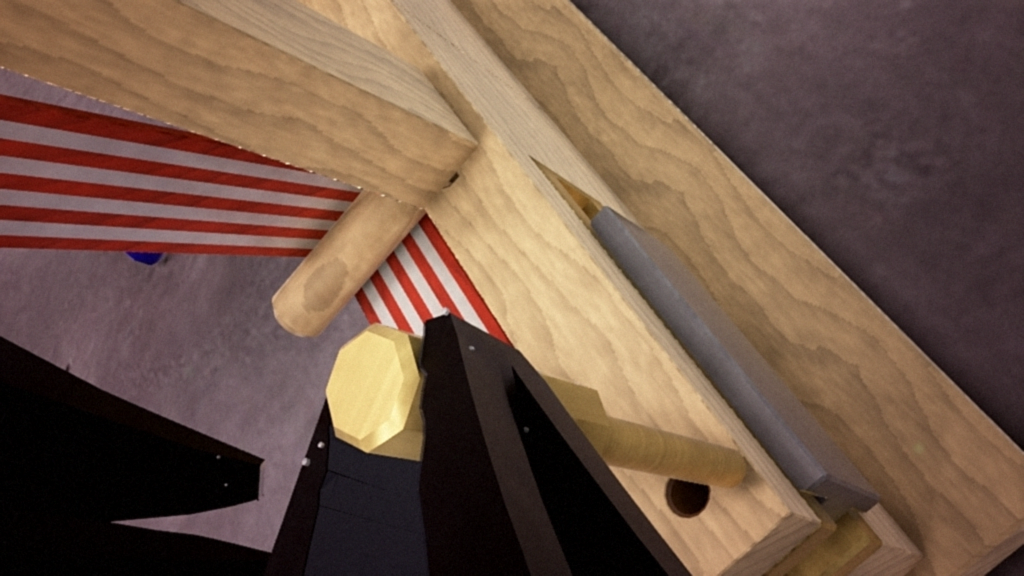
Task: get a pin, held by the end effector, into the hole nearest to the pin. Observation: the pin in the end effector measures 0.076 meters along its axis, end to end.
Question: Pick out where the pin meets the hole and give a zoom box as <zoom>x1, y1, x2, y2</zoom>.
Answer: <zoom>650, 320, 900, 570</zoom>
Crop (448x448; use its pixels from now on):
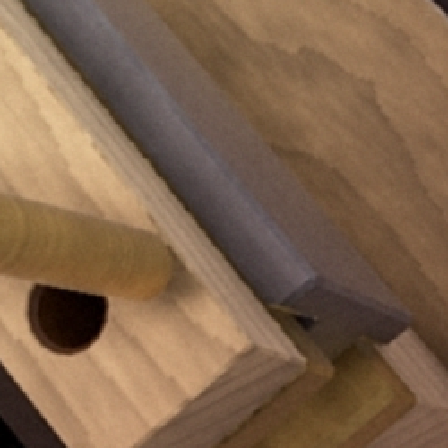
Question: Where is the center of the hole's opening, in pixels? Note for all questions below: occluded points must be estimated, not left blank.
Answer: [66, 308]
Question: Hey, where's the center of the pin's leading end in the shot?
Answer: [146, 267]
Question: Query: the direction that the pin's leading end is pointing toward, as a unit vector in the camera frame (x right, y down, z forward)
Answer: [0.61, 0.24, 0.75]
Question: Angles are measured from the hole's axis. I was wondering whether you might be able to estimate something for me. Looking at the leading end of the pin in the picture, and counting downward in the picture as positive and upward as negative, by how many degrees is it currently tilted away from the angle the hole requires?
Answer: -3°
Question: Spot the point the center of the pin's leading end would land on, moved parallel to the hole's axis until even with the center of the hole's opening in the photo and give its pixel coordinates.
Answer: [155, 270]
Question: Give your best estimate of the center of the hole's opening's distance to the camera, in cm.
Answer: 16.4 cm
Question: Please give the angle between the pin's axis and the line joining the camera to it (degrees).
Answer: 27 deg
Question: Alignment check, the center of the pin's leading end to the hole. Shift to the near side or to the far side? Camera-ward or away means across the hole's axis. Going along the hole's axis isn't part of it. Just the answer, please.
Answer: Far side
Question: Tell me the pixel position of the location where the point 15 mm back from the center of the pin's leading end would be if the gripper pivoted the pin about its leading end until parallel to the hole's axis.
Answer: [60, 235]
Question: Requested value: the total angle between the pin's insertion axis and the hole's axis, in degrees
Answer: 3 deg
